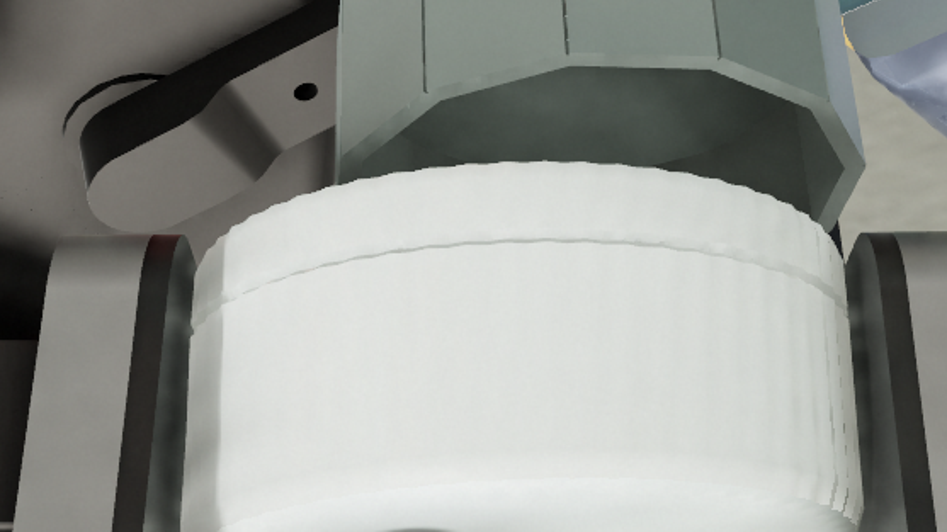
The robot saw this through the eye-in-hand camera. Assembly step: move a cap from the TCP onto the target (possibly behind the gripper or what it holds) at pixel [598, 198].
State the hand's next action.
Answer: Tilt the cap's back end 7.2 deg towards the camera, pivoting on its leading end. Move the cap 5.2 mm right. Then slide it straight on.

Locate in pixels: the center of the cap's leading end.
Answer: (522, 280)

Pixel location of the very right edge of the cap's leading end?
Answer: (841, 268)

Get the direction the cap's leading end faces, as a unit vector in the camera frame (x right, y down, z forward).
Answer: [-0.05, -0.90, 0.43]

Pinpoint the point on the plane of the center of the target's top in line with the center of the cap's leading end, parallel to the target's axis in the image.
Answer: (519, 198)

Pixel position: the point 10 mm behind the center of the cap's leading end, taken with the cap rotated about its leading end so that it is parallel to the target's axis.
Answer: (528, 428)

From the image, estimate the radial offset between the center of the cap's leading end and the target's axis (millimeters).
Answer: 5.2
